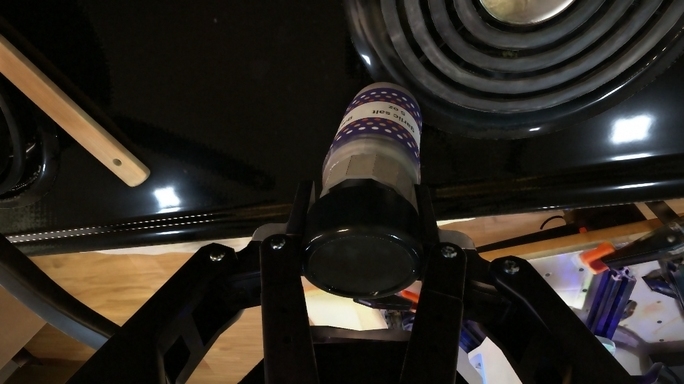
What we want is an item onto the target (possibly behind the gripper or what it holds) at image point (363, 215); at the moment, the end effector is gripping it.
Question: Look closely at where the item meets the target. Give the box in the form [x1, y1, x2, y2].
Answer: [310, 110, 480, 280]
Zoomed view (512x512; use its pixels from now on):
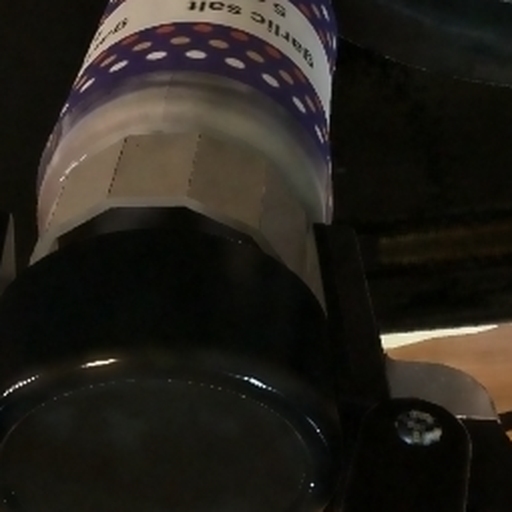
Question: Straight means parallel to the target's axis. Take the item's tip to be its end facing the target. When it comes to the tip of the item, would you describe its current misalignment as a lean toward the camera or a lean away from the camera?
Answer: Toward
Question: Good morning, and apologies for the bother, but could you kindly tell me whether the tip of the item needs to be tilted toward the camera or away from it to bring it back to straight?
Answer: Away
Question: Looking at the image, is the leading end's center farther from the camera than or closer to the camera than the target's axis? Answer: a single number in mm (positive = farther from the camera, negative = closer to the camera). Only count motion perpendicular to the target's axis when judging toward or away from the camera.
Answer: 0.4
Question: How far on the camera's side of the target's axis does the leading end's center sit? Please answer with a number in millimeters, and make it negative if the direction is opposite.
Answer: -0.4
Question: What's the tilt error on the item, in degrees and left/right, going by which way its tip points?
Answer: 7° left
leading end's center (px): [160, 344]
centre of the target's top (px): [160, 317]
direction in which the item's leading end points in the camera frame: [0.07, -0.70, 0.71]
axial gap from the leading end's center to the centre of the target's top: 5.2 mm
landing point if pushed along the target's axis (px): [165, 321]
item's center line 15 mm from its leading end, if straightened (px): [144, 422]
